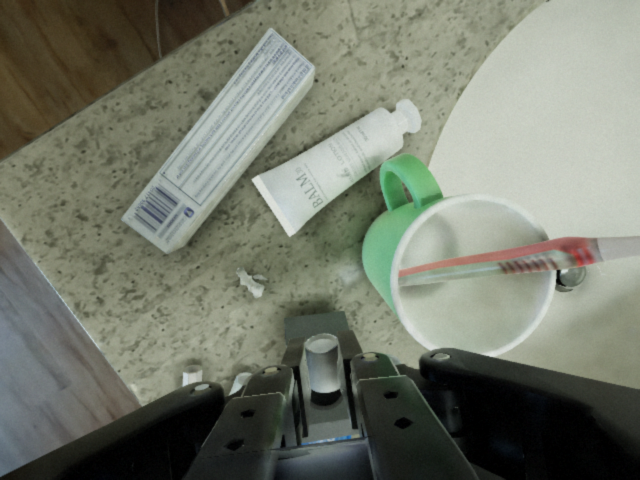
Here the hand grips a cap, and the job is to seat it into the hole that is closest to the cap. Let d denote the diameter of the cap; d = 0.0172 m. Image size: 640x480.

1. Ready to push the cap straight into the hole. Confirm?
Not yet. Swing the cap's back end 9° right and 25° toward the camera, pivoting on its leading end. Move the cap 2 mm left and 13 mm away from the camera. Then guide it straight in.
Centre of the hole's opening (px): (323, 385)
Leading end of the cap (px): (327, 379)
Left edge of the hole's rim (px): (304, 385)
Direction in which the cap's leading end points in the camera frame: [0.14, 0.97, 0.22]
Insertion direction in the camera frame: [0.00, 0.78, 0.62]
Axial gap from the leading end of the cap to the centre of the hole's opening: 33 mm
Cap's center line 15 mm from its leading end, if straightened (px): (327, 360)
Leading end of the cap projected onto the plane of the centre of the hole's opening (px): (326, 412)
